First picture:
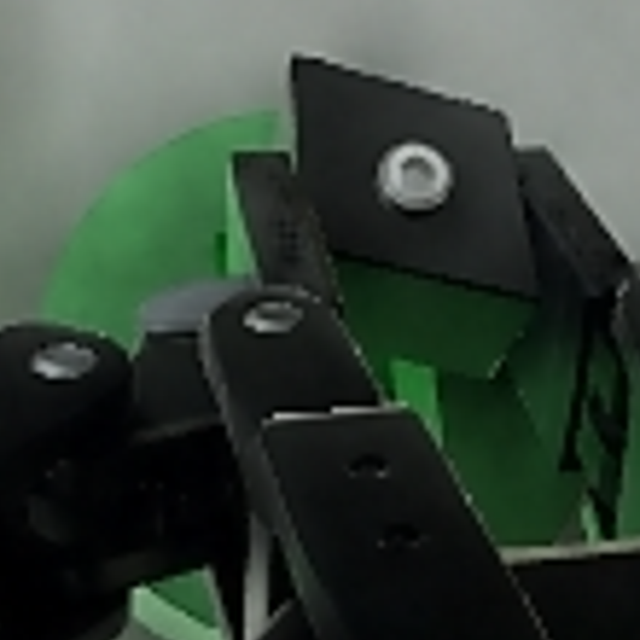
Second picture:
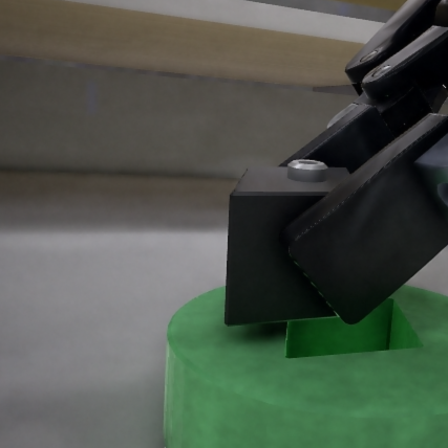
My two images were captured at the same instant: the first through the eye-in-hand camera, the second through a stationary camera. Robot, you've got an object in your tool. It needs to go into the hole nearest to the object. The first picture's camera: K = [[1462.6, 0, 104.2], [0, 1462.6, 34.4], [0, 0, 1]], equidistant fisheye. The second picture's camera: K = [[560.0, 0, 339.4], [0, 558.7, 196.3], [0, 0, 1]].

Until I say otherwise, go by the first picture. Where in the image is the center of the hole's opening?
(329, 363)
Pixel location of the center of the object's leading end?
(378, 265)
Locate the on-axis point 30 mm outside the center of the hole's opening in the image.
(392, 271)
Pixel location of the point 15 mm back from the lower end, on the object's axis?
(399, 212)
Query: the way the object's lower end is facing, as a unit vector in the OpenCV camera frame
[0.00, 0.54, 0.84]
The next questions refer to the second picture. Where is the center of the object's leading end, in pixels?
(289, 294)
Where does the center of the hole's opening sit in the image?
(347, 323)
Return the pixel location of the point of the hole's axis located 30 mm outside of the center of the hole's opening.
(359, 180)
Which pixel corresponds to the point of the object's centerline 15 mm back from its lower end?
(294, 225)
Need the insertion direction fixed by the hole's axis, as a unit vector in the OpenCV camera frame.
[-0.08, 0.99, 0.14]
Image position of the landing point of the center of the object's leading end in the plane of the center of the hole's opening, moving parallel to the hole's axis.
(288, 316)
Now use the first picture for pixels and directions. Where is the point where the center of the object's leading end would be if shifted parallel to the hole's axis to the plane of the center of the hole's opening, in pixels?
(368, 280)
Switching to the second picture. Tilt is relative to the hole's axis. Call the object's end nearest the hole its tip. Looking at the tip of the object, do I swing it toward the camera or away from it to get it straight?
Toward
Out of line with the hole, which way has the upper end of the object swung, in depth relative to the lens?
Toward the lens
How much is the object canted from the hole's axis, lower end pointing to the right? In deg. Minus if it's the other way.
0
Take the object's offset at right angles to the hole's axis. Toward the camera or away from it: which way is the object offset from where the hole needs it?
Away
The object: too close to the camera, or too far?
Too far
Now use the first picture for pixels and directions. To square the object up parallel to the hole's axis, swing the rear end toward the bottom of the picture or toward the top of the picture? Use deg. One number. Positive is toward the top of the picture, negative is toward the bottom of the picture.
-1
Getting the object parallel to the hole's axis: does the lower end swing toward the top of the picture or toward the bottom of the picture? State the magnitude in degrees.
1° up
